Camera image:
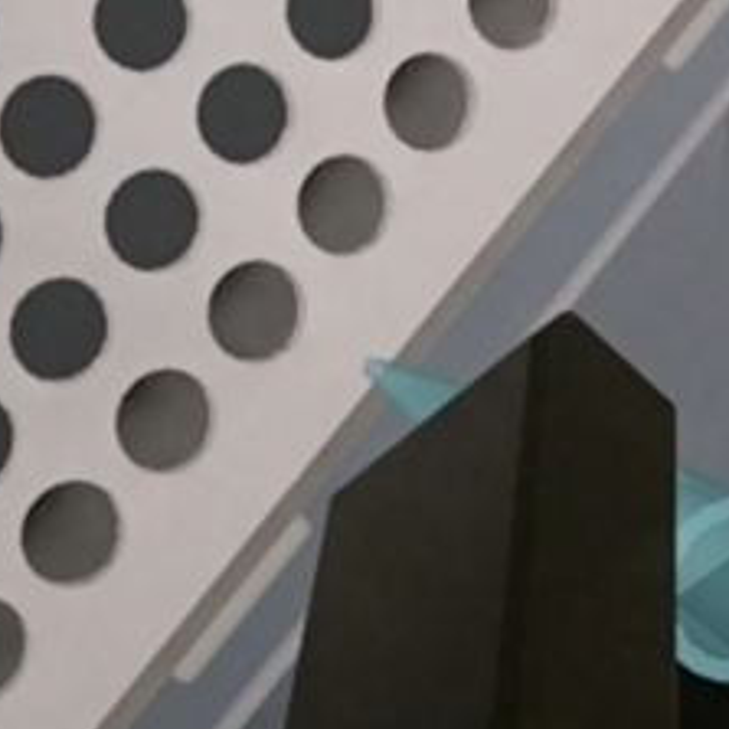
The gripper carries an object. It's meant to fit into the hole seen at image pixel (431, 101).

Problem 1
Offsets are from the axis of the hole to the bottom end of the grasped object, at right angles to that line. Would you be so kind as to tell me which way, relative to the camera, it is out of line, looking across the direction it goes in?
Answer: Toward the camera

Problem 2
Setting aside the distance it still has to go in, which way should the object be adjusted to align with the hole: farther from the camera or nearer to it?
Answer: Farther

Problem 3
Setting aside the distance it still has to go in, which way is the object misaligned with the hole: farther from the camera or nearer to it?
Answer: Nearer

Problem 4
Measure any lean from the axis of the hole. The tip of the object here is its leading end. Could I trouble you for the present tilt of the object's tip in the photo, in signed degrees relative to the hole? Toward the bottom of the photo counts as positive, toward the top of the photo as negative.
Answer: -3°

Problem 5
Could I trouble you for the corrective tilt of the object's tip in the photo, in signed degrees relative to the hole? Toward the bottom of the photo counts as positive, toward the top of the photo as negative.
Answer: +3°

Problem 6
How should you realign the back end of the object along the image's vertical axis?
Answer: Tilt it up

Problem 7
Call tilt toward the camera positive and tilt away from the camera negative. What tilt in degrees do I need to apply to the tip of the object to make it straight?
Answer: +3°

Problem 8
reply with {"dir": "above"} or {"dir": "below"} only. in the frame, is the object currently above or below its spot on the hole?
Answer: {"dir": "below"}

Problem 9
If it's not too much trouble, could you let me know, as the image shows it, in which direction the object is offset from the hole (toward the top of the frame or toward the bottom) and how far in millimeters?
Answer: Toward the bottom of the frame, 21 mm
